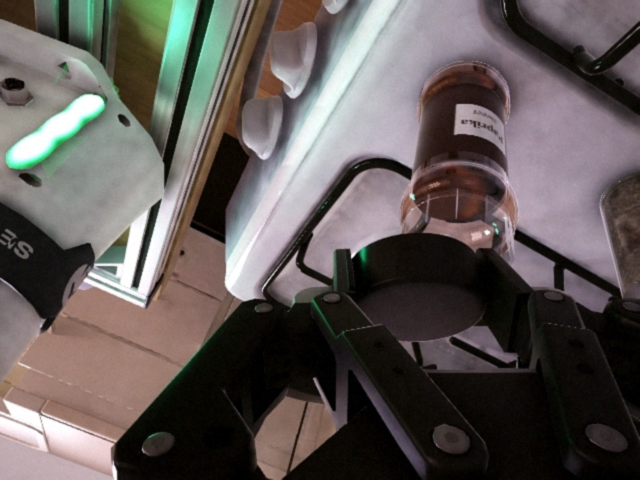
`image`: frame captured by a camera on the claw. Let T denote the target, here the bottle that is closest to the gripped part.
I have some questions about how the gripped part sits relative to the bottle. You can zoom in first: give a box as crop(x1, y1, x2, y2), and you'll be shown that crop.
crop(230, 120, 590, 480)
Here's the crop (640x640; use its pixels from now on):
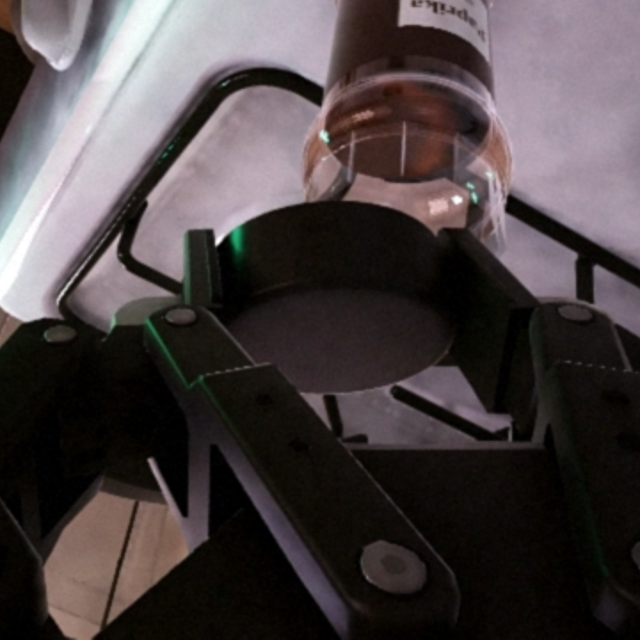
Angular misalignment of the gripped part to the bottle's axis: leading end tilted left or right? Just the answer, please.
left
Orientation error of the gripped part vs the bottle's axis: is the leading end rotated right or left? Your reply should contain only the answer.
left
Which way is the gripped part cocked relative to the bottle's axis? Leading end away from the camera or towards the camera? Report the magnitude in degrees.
towards, 6 degrees
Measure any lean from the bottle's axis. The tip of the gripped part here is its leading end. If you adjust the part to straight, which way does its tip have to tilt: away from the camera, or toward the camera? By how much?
Away from the camera, 6 degrees
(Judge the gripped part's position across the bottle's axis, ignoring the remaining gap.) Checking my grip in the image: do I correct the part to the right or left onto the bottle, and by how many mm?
Right, 16 mm
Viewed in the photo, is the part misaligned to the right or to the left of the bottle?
Left
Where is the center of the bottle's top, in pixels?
(398, 242)
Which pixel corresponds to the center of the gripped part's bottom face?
(322, 269)
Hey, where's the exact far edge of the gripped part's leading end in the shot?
(319, 324)
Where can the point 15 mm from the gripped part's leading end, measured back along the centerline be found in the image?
(328, 330)
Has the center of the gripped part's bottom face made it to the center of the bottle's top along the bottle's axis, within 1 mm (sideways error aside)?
no
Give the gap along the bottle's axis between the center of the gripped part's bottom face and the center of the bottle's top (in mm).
11 mm
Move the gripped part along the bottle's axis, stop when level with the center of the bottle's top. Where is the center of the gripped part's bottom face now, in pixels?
(327, 232)
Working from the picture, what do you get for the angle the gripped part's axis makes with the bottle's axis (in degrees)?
12 degrees
